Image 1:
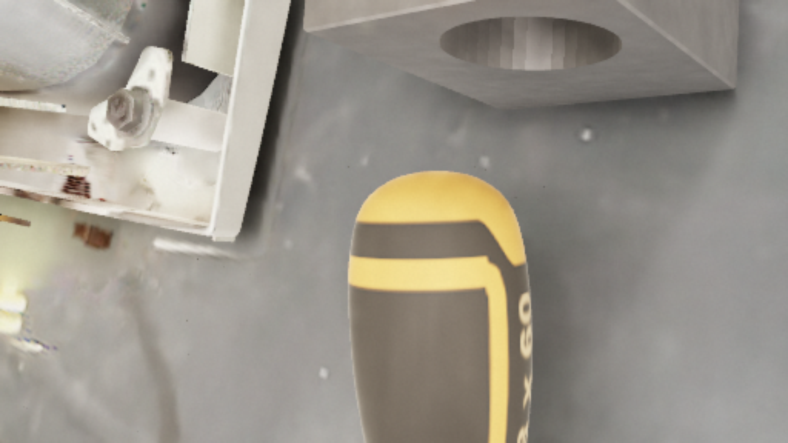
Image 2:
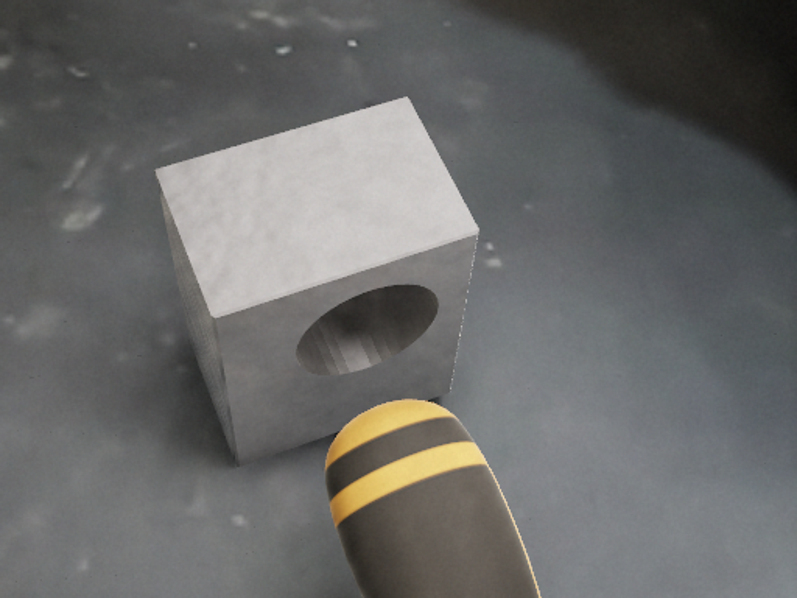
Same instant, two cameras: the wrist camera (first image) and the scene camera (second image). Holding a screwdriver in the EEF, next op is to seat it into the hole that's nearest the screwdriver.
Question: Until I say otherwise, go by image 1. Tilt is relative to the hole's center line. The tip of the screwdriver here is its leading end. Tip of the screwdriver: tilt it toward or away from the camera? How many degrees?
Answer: Away, 8°

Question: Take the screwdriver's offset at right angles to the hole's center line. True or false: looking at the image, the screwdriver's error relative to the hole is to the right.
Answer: False

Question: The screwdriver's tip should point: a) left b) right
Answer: b

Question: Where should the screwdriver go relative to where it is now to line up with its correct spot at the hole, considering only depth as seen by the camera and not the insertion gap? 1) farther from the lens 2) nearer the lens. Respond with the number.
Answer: 1
